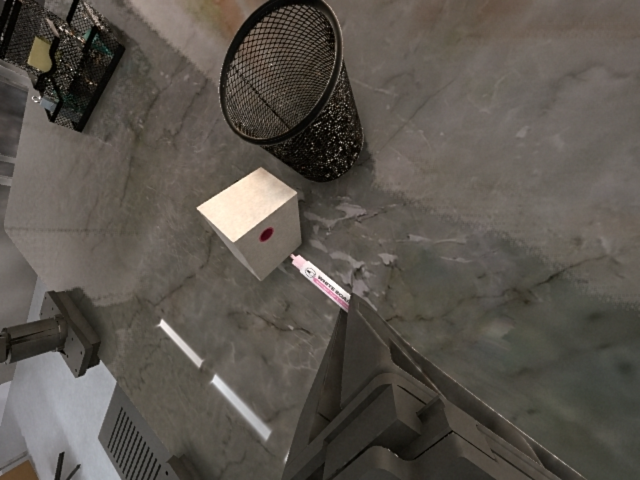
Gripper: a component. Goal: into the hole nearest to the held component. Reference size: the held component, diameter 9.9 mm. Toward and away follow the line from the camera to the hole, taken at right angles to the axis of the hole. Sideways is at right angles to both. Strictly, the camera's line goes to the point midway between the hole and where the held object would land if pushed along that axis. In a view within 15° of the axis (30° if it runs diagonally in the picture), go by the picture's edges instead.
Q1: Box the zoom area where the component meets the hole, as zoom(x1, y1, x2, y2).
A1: zoom(240, 200, 340, 300)
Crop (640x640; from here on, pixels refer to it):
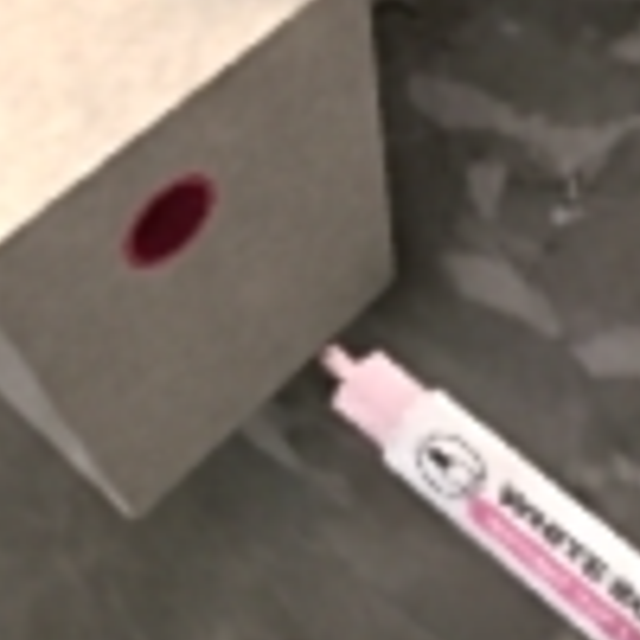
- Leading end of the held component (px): [321, 348]
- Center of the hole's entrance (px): [171, 221]
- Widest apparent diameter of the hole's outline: 97 px
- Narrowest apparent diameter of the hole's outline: 50 px
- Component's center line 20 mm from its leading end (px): [448, 455]
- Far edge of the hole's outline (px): [189, 237]
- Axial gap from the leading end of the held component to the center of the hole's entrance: 25.2 mm
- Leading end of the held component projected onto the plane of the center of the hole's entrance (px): [177, 225]
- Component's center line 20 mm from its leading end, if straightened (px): [447, 456]
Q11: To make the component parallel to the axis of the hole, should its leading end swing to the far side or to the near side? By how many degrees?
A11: 1° to the far side
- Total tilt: 1°
